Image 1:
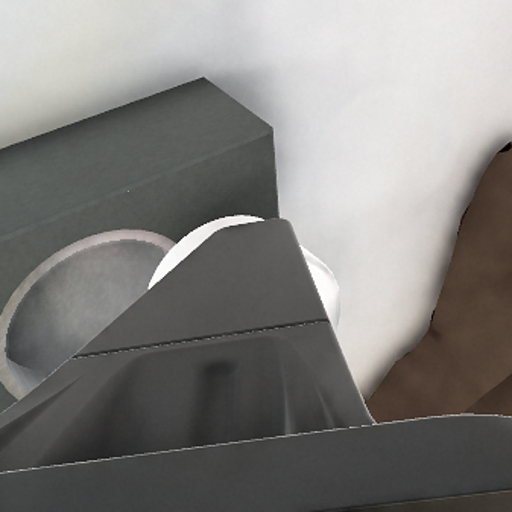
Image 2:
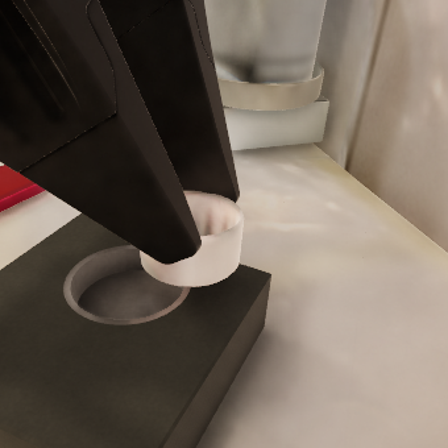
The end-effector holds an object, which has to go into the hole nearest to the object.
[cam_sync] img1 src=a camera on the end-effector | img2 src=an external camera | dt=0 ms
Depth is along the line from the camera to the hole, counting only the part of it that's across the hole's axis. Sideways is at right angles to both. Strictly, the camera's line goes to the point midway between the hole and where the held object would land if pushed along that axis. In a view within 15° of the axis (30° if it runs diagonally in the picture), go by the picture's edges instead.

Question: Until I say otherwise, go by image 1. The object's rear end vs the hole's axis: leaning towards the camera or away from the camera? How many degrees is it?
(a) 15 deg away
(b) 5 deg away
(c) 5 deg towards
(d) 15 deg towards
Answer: c
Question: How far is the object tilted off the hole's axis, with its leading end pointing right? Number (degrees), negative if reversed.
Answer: 1
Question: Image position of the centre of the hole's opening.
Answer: (103, 324)
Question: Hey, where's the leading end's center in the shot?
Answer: (220, 287)
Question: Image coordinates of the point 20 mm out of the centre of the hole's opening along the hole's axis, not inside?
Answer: (157, 400)
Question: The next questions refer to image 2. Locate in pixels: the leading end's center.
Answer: (191, 260)
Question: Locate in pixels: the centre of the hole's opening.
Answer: (129, 280)
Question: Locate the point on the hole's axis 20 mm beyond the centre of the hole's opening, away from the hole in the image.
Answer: (121, 223)
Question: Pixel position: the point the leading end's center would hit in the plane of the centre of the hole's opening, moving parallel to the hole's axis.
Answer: (191, 287)
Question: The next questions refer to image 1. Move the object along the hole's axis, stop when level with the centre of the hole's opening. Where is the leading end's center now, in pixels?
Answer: (190, 256)
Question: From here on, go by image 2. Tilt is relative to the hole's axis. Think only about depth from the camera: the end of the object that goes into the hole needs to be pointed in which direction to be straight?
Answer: Away from the camera
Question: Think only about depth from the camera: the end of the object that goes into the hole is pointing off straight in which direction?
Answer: Toward the camera
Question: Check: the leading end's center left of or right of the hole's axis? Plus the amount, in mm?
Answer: 18 mm right
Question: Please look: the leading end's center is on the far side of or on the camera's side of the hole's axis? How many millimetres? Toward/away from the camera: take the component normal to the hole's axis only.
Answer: 5 mm to the camera's side
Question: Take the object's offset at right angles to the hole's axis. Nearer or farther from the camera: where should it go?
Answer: farther
